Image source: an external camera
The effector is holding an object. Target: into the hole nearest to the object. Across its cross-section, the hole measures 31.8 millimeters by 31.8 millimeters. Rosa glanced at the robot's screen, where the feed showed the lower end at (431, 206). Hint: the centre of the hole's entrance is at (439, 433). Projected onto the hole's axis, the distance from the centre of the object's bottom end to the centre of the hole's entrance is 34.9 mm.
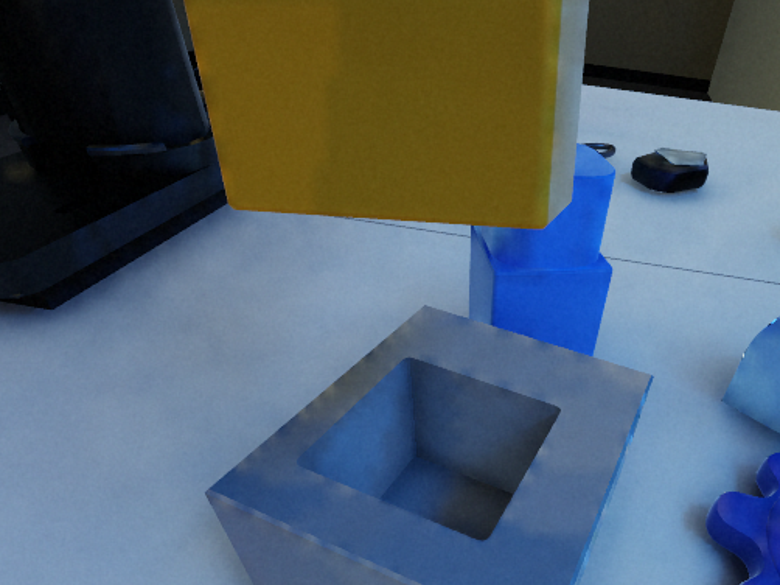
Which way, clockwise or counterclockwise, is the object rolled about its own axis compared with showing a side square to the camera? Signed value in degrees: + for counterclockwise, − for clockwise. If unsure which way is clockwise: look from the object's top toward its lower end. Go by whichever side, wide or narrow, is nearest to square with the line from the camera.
-18
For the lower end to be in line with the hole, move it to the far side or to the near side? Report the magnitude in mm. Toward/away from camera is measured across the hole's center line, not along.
near side, 2 mm
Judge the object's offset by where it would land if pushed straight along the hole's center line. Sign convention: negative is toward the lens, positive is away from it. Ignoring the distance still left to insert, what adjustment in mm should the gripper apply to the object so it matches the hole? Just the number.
-2
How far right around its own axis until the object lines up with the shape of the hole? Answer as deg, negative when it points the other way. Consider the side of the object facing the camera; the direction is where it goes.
-12
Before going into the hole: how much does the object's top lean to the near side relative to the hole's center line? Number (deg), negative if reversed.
-15
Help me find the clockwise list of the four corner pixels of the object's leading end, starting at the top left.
(223, 209), (363, 191), (572, 203), (546, 230)
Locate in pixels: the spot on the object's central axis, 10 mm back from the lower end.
(427, 103)
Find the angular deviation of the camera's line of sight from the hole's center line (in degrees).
47 degrees
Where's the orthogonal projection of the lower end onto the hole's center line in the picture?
(434, 212)
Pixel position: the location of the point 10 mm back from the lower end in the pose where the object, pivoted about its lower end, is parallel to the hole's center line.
(428, 105)
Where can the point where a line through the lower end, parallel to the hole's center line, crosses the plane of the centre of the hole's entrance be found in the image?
(437, 425)
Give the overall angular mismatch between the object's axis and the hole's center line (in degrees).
15 degrees
